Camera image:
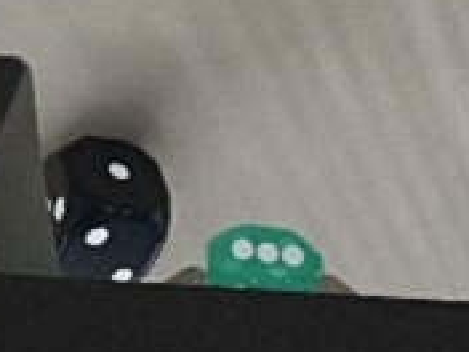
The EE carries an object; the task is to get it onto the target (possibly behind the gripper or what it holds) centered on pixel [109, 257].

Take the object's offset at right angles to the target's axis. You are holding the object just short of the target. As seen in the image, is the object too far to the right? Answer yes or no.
Yes
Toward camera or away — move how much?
5 mm toward the camera.
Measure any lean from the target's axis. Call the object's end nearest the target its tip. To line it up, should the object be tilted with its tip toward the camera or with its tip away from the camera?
Tilt it 4° with its tip away from the camera.
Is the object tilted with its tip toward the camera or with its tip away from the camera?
It's tilted 4° with its tip toward the camera.
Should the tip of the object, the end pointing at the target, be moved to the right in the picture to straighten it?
No
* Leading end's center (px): (259,254)
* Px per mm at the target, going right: 8.6
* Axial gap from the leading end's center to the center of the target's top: 4 mm
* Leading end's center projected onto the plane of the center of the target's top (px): (248,227)
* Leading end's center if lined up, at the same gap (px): (118,286)
